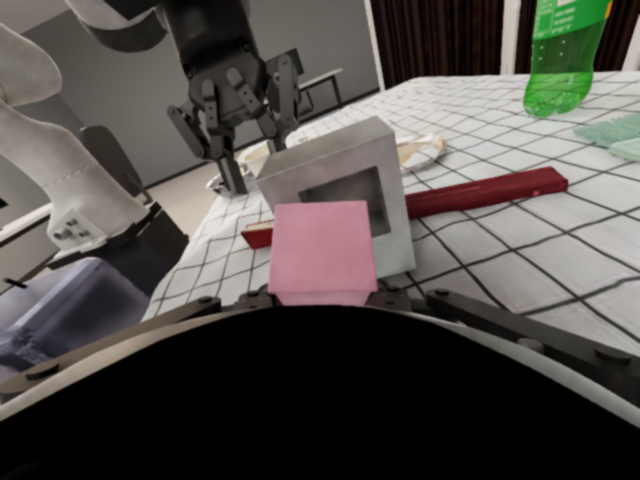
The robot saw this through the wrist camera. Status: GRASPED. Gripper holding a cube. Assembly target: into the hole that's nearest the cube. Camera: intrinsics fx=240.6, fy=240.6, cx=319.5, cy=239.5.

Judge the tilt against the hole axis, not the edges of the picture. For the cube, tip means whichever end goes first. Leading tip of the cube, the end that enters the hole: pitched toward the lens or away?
Toward the lens

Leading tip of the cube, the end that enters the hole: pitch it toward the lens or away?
Away

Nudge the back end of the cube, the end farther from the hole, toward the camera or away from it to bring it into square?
Toward the camera

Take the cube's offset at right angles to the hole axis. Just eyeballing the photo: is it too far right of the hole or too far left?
It's too far left.

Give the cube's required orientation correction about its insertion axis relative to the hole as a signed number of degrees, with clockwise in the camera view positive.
-17°

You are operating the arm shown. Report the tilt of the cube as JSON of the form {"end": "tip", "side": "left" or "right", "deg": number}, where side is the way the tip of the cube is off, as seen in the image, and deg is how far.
{"end": "tip", "side": "right", "deg": 3}

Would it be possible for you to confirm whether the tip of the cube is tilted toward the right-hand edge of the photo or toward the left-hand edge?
It is tilted toward the right-hand edge.

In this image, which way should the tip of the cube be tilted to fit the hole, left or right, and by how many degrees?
Left, 3 degrees

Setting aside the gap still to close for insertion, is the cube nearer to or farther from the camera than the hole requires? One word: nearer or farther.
nearer

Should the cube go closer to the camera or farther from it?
Farther
